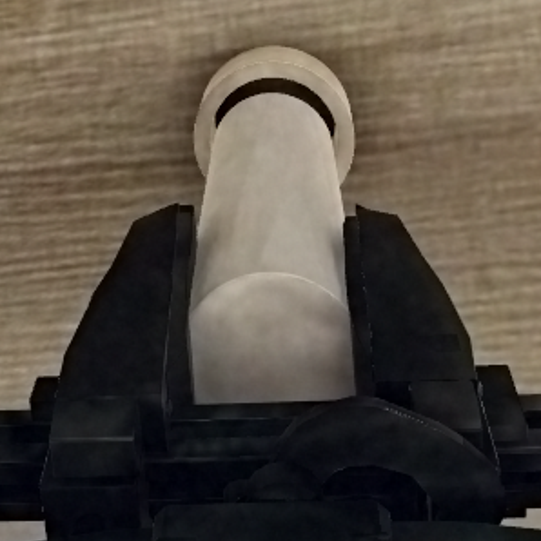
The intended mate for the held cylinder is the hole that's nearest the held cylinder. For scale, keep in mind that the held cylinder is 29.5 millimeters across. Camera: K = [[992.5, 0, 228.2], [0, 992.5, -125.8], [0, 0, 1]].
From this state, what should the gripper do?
It's lined up and straight, so guide it straight in.

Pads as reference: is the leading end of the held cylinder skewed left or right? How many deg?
0°
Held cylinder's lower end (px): x=272, y=150
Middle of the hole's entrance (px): x=273, y=140
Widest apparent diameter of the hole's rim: 128 px
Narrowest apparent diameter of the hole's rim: 123 px
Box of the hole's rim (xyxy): [211, 78, 336, 202]
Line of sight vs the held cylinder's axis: 20°
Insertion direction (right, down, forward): [0.06, -0.08, 0.99]
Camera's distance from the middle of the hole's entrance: 26.2 cm
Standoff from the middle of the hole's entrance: 8 mm
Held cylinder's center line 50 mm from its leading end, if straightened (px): x=267, y=240
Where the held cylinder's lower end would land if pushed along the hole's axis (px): x=273, y=139
